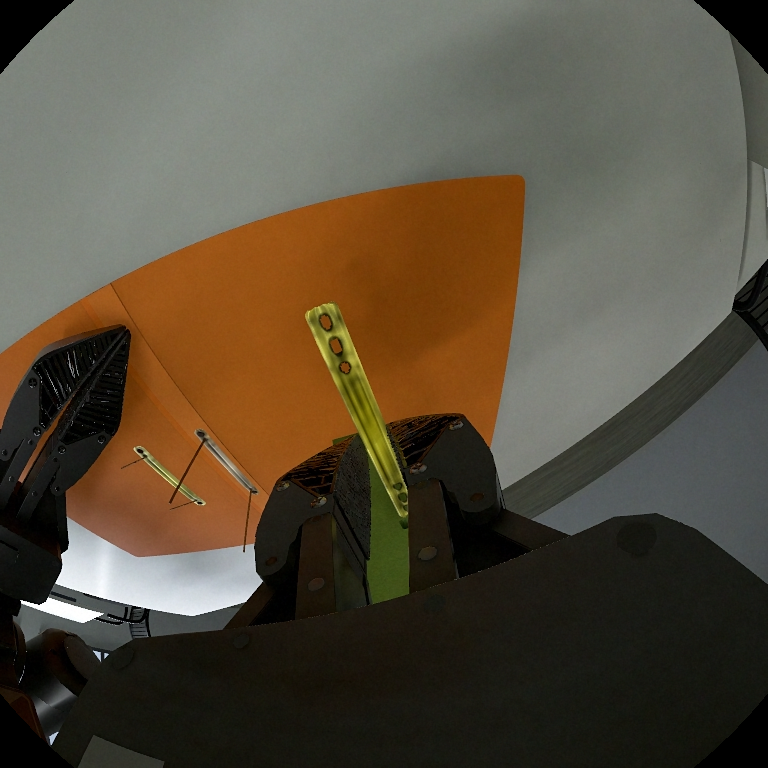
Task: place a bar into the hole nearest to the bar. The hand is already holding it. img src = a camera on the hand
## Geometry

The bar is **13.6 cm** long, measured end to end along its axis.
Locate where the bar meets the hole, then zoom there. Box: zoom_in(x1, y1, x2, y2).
zoom_in(370, 460, 470, 560)
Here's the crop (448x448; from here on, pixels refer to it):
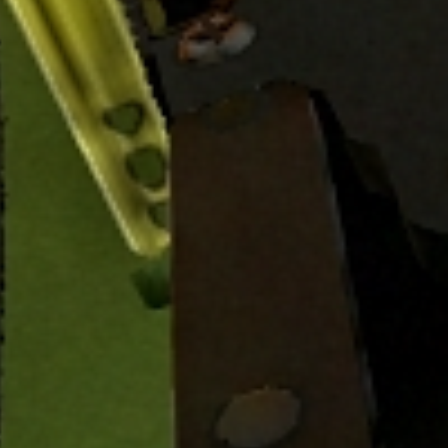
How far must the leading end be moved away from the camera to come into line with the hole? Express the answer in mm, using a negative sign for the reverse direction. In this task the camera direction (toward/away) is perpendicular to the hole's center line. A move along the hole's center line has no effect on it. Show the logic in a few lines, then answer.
Leading end at (182, 243), hole at (197, 274)
Gap along the axis ≈ 7.4 mm
Pushed straight in, it lands at (187, 260)
Its miss has a component of 15.6 px away from the camera
Scale that way ≈ 6.55 px/mm
Offset = 15.6 / 6.55 = 2.4 mm
=> -2.4
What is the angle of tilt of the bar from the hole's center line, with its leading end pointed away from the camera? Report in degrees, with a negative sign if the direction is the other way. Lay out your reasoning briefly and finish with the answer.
If it were straight, the bar would be seen about 21° from end-on
It's seen about 37° from end-on
Its back end leans 37 - 21 = 16° away from the camera, so its leading end points toward the camera
=> -16
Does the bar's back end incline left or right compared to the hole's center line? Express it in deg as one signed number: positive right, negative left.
-6
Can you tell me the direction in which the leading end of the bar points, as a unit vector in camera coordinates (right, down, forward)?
[0.30, 0.80, 0.52]
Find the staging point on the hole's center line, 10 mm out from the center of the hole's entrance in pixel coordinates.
(191, 250)
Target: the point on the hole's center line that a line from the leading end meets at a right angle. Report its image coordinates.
(193, 257)
